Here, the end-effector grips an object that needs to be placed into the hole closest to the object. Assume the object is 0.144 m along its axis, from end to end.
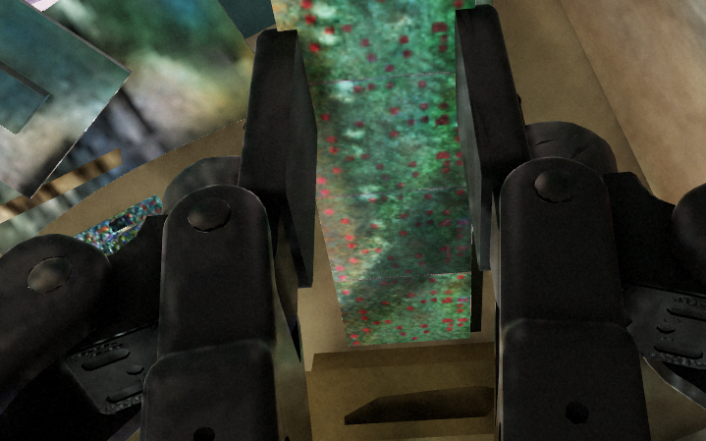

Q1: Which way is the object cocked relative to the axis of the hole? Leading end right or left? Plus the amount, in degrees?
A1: 0°
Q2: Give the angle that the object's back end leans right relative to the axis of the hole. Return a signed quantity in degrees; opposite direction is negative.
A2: 0
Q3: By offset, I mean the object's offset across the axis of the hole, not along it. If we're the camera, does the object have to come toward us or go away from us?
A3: toward us
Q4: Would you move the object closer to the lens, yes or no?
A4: Yes
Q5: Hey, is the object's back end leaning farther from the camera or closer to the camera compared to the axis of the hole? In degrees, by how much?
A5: 3° farther
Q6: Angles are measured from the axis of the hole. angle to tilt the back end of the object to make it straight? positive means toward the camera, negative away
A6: +3°
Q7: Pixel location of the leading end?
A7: (414, 335)
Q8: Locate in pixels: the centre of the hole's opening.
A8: (420, 404)
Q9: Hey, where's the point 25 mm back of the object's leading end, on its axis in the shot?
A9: (409, 278)
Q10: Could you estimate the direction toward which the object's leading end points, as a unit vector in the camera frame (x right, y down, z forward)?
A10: [0.09, 0.64, 0.76]
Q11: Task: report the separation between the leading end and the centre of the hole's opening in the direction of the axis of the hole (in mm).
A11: 3.1
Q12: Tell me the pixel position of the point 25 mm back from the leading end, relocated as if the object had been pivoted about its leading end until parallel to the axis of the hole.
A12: (410, 283)
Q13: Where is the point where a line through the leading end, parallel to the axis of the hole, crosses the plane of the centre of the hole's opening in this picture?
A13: (414, 341)
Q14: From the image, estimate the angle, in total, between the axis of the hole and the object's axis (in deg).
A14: 3
